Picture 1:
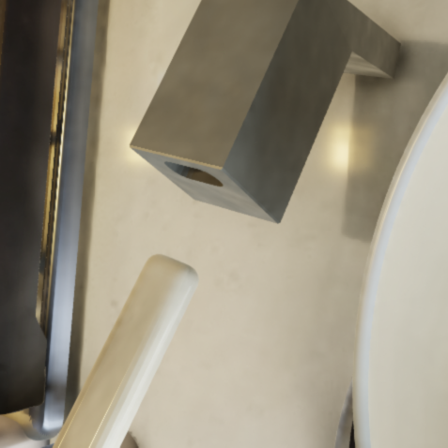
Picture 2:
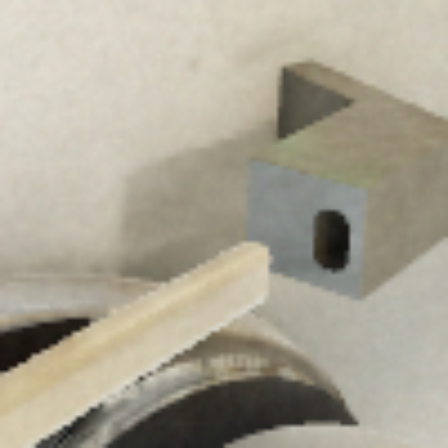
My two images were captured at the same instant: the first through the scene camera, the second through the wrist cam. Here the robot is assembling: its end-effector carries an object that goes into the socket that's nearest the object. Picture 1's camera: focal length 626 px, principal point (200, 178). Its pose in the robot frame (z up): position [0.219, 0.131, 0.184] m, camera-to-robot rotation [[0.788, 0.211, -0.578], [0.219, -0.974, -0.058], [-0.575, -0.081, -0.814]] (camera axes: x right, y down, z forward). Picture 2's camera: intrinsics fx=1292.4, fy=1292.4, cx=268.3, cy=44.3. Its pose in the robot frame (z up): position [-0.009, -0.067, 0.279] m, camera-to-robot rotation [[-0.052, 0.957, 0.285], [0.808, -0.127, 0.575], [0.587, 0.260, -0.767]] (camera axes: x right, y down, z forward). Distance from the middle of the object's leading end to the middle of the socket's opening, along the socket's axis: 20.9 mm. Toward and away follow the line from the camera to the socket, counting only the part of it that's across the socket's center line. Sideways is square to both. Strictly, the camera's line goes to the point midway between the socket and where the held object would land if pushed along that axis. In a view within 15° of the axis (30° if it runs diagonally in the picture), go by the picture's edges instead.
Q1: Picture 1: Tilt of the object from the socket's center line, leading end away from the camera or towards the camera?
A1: towards
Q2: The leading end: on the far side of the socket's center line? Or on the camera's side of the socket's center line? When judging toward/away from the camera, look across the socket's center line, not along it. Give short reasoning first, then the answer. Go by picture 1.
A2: Picture 1: leading end at (177, 260), socket at (193, 174)
Picture 2: leading end at (260, 268), socket at (331, 240)
Let g be the gap along the axis, d the offset away from picture 1's camera, and s the offset to the right in picture 1
s ≈ 5.5 mm
In picture 1 it looks 21.4 mm out along the axis: 0.97 g + 0.23 d = 21.4
In picture 2 it looks -3.7 mm across the axis (down is positive): -0.98 d + 0.17 s = -3.7
Solving: g = 20.9 mm, d = 4.7 mm
So: far side
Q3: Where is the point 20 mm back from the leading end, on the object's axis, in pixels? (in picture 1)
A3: (142, 334)
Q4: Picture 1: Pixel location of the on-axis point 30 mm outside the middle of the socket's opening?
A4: (142, 284)
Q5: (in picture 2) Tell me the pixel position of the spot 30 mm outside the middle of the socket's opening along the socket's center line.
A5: (263, 284)
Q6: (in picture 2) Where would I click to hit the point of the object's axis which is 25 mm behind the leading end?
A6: (195, 304)
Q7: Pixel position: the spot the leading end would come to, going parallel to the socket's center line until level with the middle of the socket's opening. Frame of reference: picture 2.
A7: (306, 238)
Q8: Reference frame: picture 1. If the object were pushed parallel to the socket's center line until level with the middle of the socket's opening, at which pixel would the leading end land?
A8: (211, 186)
